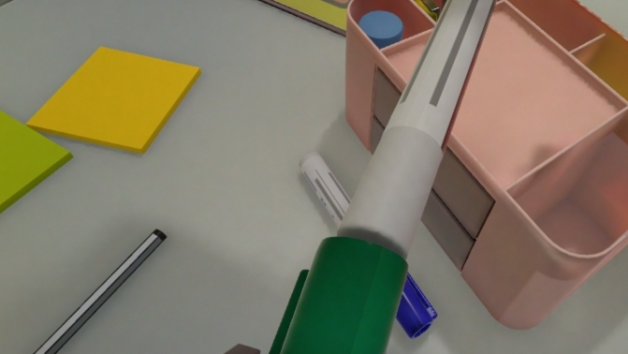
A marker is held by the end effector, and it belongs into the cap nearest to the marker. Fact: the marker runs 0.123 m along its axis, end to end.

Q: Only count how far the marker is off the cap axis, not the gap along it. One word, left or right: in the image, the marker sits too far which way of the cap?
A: right
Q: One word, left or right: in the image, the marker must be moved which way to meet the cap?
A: left
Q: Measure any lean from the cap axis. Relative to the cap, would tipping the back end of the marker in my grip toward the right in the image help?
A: No
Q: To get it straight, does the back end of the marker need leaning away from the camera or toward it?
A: Toward the camera
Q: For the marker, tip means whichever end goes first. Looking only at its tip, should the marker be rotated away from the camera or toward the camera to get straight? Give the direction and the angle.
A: Away from the camera, 8°
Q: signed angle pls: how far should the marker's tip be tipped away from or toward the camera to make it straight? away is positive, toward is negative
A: +8°
